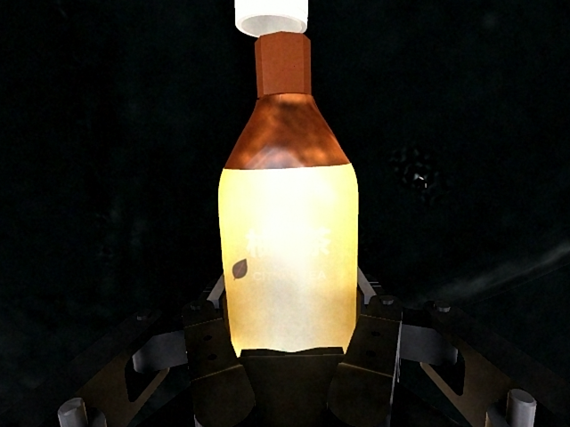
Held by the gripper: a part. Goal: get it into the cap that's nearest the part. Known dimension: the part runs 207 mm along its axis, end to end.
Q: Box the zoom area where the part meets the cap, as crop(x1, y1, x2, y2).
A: crop(170, 0, 420, 250)
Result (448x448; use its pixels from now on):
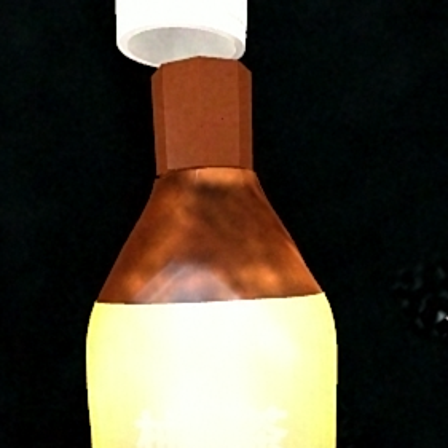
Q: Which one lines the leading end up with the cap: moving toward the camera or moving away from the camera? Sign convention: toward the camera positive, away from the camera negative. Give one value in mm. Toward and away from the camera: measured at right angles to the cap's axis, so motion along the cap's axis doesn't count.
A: 1.8
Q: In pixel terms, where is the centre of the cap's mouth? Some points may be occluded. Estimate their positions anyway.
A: x=181, y=49
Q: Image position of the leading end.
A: x=200, y=74
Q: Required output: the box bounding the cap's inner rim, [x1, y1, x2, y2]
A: [126, 27, 234, 67]
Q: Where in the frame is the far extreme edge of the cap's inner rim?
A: x=182, y=67
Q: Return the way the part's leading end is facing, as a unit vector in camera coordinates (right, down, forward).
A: [-0.04, -0.97, -0.25]
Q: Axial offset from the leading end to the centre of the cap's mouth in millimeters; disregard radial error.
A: 4.5 mm
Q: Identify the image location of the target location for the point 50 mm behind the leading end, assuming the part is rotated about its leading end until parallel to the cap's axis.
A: x=197, y=290
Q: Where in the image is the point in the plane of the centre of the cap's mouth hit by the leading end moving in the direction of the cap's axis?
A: x=201, y=52
